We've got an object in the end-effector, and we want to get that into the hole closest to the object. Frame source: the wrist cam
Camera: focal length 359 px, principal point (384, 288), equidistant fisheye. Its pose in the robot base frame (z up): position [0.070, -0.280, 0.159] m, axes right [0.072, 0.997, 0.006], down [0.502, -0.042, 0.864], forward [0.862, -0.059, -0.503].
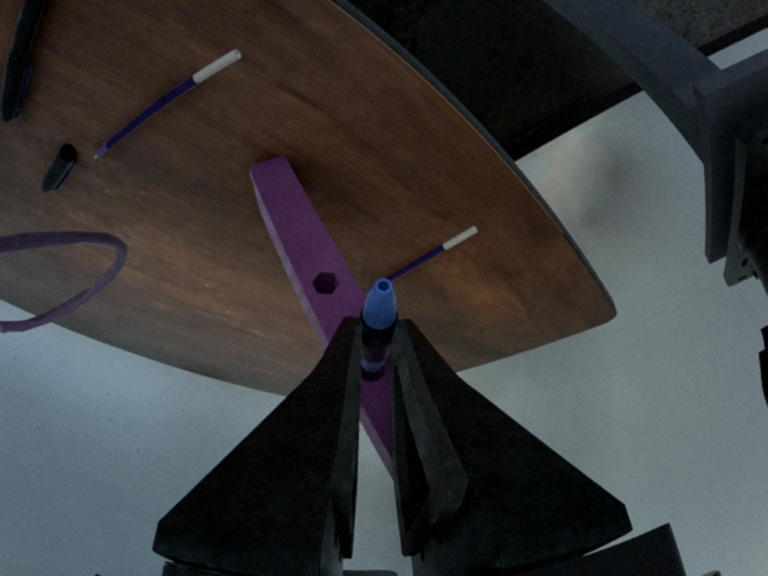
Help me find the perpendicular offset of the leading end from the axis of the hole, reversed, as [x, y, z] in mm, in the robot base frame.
[-0.1, -0.5, 2.0]

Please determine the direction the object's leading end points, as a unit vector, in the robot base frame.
[0.99, -0.15, 0.01]

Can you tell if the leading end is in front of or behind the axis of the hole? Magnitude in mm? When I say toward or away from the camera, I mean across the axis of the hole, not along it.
2.0 mm behind

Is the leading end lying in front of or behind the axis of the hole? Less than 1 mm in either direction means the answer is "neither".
behind

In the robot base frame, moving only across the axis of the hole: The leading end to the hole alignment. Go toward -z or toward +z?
+z

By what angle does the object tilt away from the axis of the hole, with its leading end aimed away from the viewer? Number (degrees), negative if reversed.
-1
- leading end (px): (372, 361)
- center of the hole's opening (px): (370, 366)
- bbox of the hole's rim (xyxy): [354, 351, 386, 381]
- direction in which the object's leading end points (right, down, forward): [-0.08, 0.51, 0.86]
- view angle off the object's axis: 19 degrees
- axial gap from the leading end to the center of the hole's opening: 0.4 mm
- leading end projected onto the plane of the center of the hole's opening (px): (372, 361)
